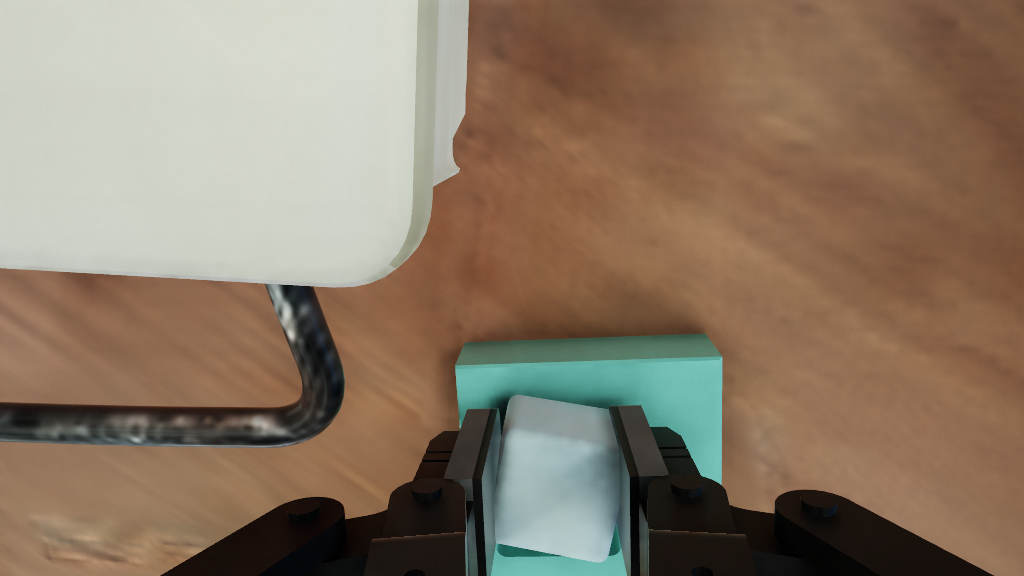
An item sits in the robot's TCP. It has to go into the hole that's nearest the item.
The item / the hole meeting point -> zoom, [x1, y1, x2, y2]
[290, 146, 720, 576]
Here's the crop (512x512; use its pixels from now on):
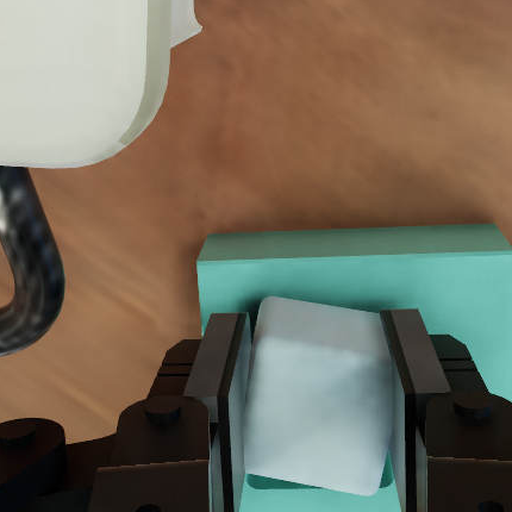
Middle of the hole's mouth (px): (317, 417)
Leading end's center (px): (314, 364)
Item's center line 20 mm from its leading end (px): (315, 416)
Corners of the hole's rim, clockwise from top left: (235, 345), (392, 340), (396, 487), (245, 490)
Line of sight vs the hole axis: 29 degrees
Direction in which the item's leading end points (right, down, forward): [0.05, -0.20, 0.98]
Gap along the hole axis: 4.4 mm
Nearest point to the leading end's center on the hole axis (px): (317, 429)
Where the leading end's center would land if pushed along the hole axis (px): (314, 354)
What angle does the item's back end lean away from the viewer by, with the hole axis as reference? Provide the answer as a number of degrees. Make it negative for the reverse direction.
-1
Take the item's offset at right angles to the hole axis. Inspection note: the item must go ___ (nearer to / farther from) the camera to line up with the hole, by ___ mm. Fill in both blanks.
Farther from, 13.2 mm
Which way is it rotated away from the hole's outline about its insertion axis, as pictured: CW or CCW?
CW
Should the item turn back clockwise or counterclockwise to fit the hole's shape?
counterclockwise
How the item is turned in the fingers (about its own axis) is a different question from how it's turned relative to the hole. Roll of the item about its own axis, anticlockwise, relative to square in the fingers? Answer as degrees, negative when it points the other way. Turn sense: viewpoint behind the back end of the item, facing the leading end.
-14
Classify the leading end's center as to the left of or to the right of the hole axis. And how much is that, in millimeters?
Left, 0.5 mm
